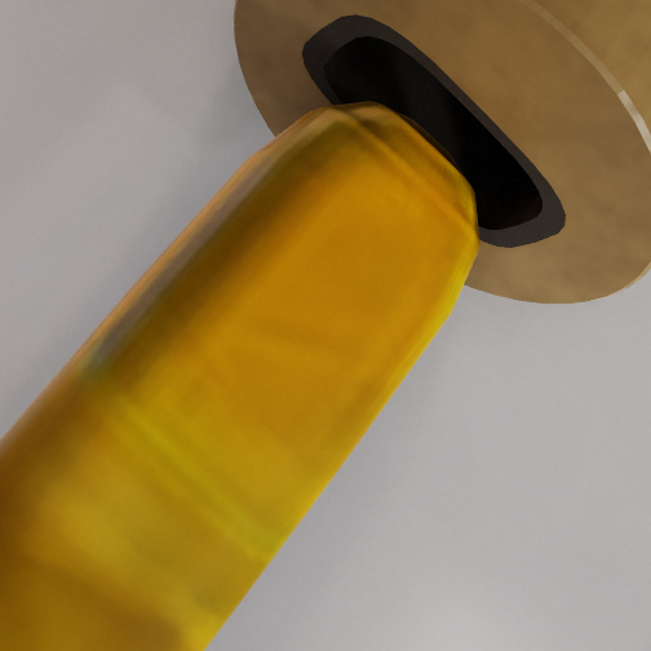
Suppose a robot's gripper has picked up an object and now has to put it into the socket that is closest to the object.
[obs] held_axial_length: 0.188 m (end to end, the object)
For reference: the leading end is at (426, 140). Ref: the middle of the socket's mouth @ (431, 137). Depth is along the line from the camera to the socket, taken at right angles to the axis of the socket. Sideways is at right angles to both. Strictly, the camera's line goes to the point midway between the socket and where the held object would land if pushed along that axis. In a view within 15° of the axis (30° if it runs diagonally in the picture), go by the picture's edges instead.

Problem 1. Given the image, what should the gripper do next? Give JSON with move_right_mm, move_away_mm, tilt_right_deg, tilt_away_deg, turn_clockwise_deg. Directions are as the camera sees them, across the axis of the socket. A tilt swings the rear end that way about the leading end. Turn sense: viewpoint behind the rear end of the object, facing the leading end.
{"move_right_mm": 0.2, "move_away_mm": -0.5, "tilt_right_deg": 2, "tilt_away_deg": -11, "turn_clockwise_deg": 0}
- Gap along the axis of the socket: 0.6 mm
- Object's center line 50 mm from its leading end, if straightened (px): (150, 515)
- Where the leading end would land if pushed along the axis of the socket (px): (428, 137)
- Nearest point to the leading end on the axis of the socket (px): (429, 140)
